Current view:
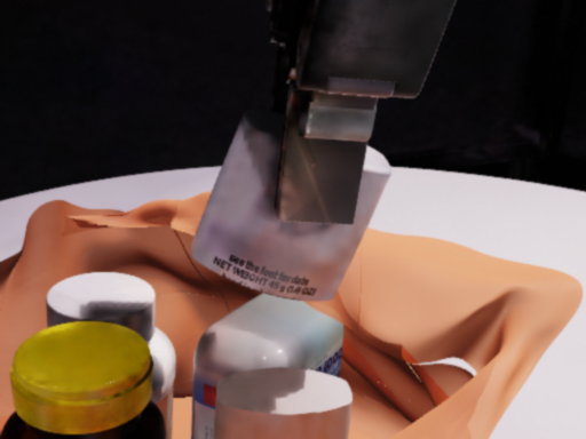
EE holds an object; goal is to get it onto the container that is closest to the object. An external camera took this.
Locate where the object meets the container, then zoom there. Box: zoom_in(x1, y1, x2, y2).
zoom_in(150, 139, 450, 439)
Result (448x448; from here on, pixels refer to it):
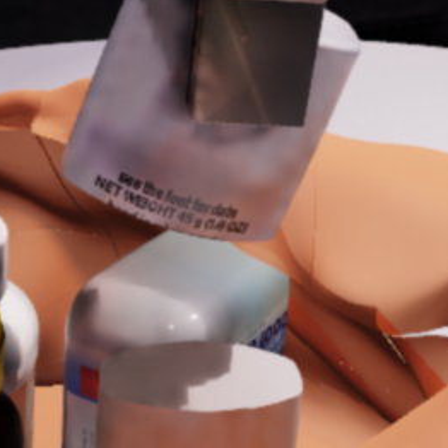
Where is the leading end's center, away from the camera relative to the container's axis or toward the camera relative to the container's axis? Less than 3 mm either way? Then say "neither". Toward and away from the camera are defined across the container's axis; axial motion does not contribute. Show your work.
Leading end at (169, 192), container at (200, 373)
Gap along the axis ≈ 30.6 mm
Pushed straight on, it lands at (160, 322)
Its miss has a component of 48.6 px away from the camera
Scale that way ≈ 2.61 px/mm
Offset = 48.6 / 2.61 = 18.6 mm
So: Away
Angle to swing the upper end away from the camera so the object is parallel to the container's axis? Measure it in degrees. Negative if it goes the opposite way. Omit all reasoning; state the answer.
4
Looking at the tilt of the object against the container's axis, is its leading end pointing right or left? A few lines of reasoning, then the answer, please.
Leading end at (169, 192)
10 mm back along its center line: (187, 152)
If it were straight, that would be at (172, 147)
The difference has a component of 14.5 px right
At about 4.94 px/mm, that's 14.5 / 4.94 = 2.9 mm
Its upper end leans asin(2.9 / 10) = 17° that way, so its leading end points left
So: Left
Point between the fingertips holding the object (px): (232, 78)
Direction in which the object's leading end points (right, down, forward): [-0.37, 0.84, 0.39]
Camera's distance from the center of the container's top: 23.5 cm
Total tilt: 17 degrees
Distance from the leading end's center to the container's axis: 20.7 mm
